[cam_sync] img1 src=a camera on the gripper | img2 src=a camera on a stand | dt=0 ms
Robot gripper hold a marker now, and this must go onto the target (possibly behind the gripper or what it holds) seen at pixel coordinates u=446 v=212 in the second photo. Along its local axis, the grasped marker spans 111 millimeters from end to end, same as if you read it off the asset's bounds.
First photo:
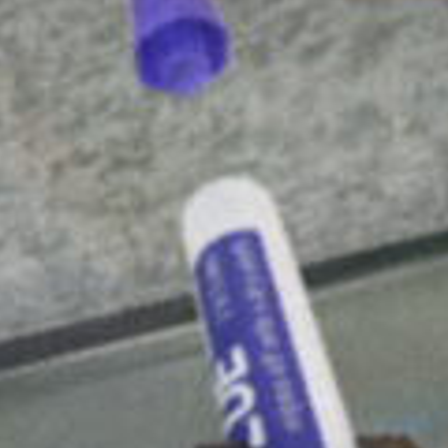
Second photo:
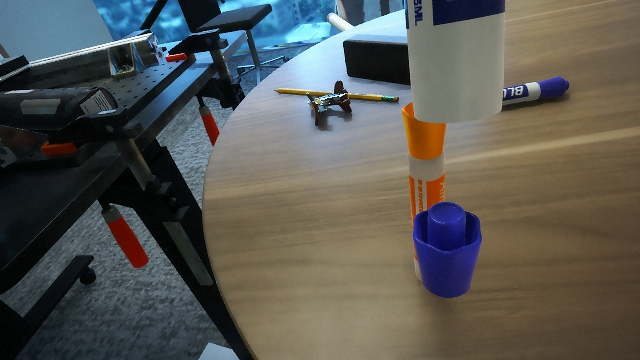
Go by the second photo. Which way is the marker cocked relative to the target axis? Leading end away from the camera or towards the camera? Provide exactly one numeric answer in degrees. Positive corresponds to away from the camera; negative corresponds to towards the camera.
-14
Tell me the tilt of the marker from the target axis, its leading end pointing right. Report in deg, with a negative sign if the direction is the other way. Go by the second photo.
3
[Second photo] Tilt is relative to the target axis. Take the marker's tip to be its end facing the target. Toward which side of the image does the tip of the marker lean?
Right
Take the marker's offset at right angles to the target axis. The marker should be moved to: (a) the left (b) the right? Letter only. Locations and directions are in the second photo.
a
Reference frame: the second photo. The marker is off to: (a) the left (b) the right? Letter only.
b
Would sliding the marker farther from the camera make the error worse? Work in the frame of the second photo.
No
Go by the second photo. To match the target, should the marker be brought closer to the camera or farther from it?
Farther
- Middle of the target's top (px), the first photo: [186, 75]
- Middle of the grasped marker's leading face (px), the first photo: [228, 218]
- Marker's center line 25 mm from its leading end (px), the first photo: [250, 297]
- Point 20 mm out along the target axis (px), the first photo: [205, 144]
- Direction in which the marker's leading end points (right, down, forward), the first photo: [-0.03, -0.65, 0.76]
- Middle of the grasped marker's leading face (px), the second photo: [456, 111]
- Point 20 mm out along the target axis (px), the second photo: [447, 152]
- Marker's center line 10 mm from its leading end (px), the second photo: [454, 62]
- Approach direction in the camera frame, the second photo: [0.20, 0.79, 0.59]
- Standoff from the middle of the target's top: 34 mm
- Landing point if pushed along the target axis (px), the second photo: [453, 227]
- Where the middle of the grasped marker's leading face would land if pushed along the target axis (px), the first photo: [195, 97]
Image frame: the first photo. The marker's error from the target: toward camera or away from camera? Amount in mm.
Away from camera, 6 mm.
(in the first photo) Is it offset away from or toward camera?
Away
